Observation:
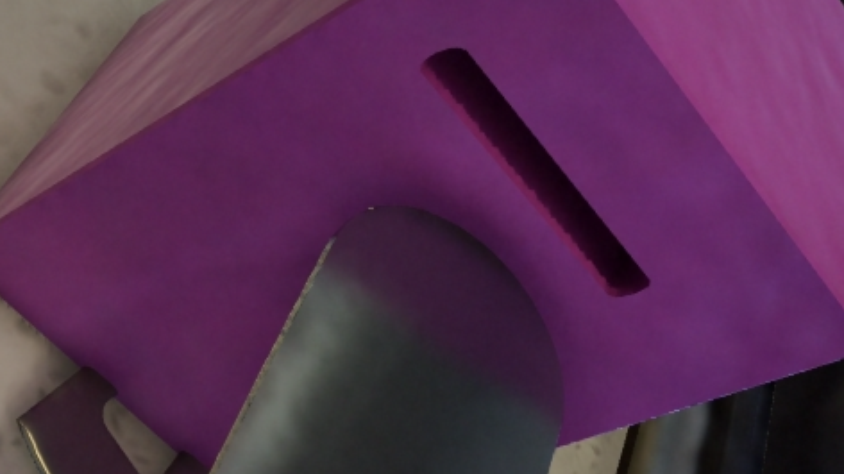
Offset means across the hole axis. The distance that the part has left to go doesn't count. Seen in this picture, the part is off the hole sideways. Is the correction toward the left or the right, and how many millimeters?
Toward the right, 2.8 mm
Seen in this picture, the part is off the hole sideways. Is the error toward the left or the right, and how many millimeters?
Toward the left, 2.8 mm
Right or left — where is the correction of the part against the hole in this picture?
Right
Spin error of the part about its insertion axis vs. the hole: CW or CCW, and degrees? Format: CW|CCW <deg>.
CCW 9
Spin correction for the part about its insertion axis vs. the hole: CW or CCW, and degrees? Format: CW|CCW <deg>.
CW 9
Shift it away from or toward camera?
Toward
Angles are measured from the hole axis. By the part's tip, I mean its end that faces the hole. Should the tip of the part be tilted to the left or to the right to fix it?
The tip should be tilted to the left.
